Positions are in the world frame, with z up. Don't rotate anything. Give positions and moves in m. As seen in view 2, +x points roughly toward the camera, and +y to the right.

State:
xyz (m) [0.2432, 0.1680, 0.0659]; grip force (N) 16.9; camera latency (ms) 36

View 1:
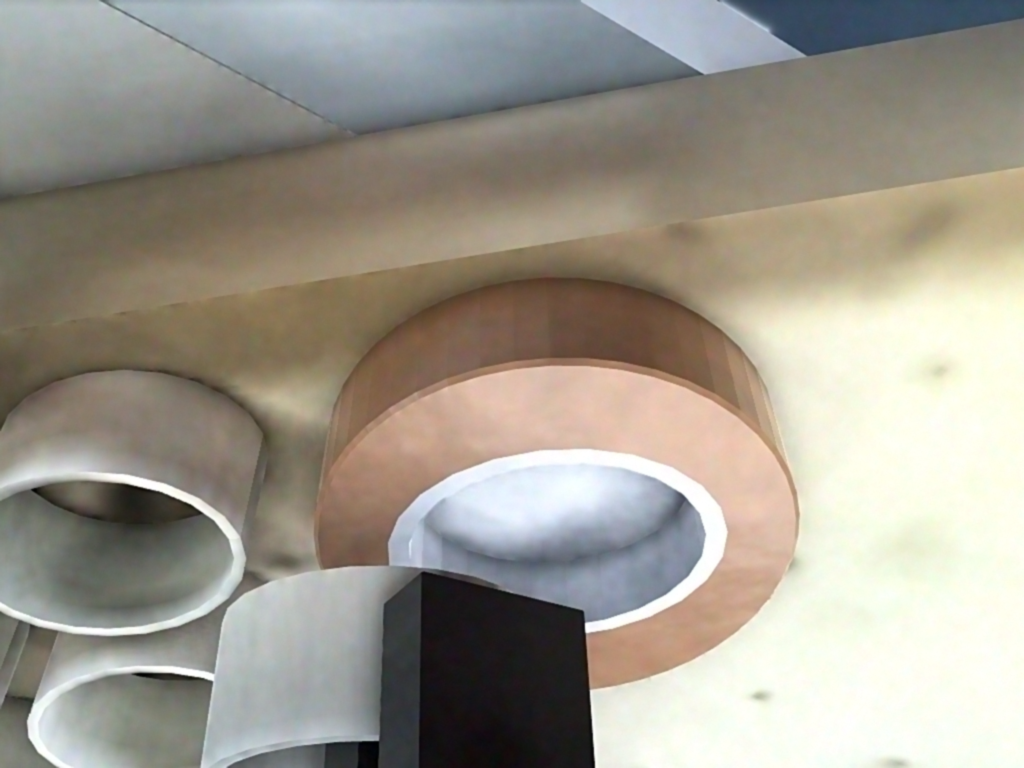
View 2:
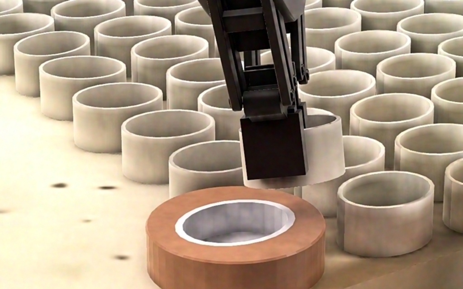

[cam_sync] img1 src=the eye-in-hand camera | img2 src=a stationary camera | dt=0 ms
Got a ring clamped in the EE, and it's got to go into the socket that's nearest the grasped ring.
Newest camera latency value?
36 ms

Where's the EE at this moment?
[0.2432, 0.1680, 0.0659]

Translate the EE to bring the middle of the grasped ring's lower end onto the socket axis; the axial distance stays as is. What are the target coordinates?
[0.2481, 0.1485, 0.0659]

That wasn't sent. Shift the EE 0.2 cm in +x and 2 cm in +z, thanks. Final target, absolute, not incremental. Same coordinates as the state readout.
[0.2452, 0.1680, 0.0859]
